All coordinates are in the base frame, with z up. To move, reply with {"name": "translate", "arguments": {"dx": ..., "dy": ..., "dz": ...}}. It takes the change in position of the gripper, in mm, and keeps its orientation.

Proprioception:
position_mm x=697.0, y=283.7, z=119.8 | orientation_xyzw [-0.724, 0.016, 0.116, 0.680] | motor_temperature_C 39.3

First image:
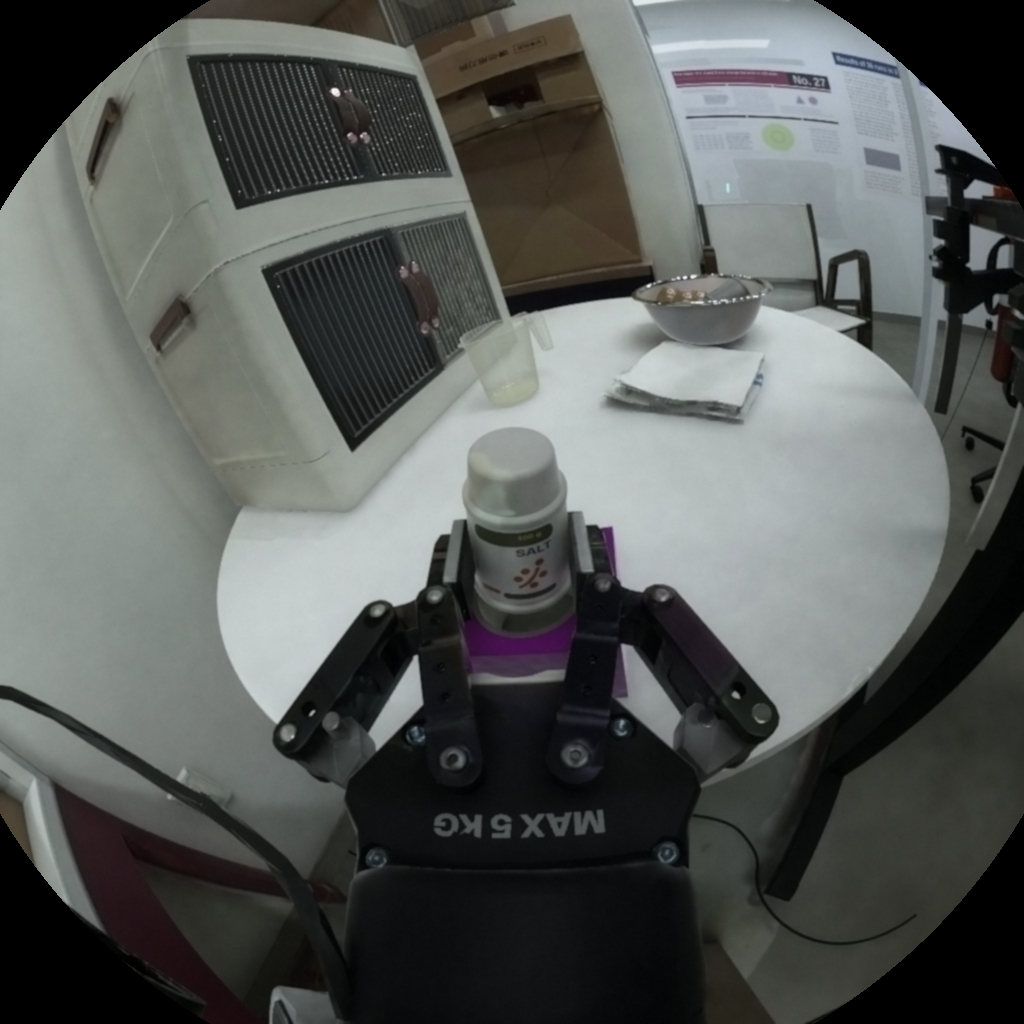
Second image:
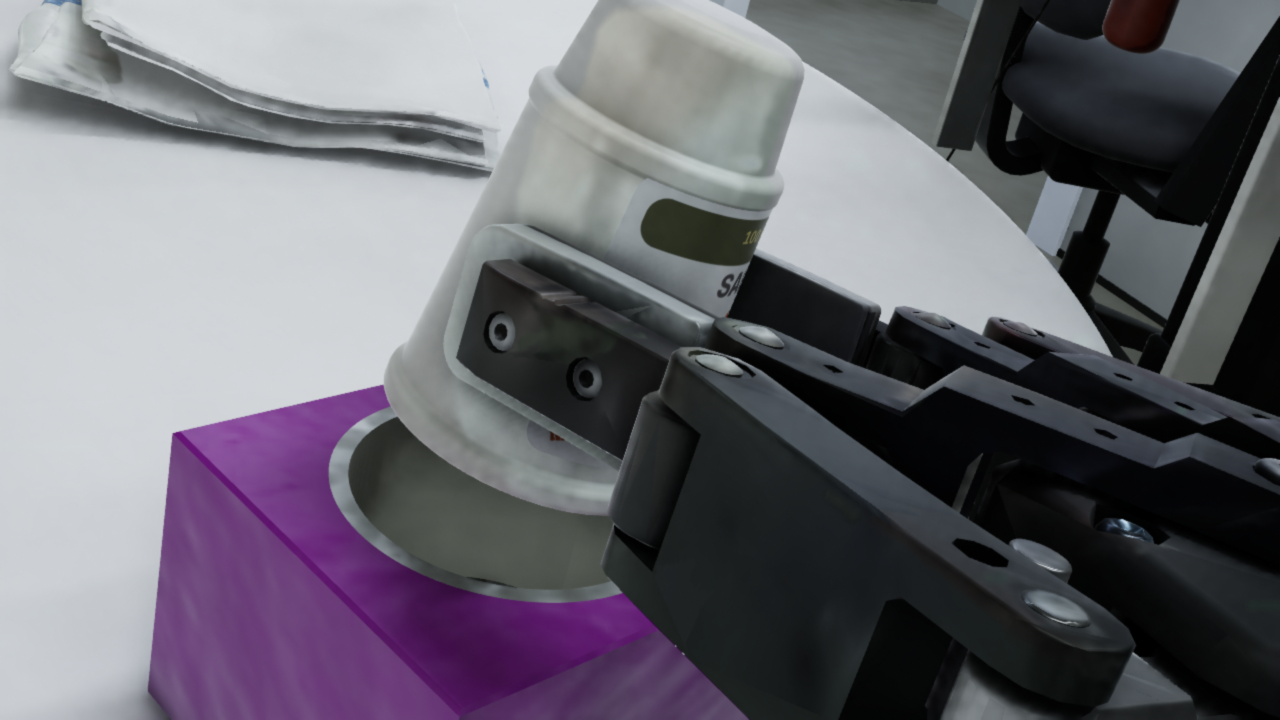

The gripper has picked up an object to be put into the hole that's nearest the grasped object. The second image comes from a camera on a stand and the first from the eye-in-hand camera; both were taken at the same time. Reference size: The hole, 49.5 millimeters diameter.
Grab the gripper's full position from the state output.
x=697.0, y=283.7, z=119.8

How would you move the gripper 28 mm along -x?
{"name": "translate", "arguments": {"dx": -28.0, "dy": 0.0, "dz": 0.0}}

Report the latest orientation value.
[-0.724, 0.016, 0.116, 0.680]

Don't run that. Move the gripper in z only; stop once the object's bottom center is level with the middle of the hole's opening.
{"name": "translate", "arguments": {"dx": 0.0, "dy": 0.0, "dz": -9.7}}
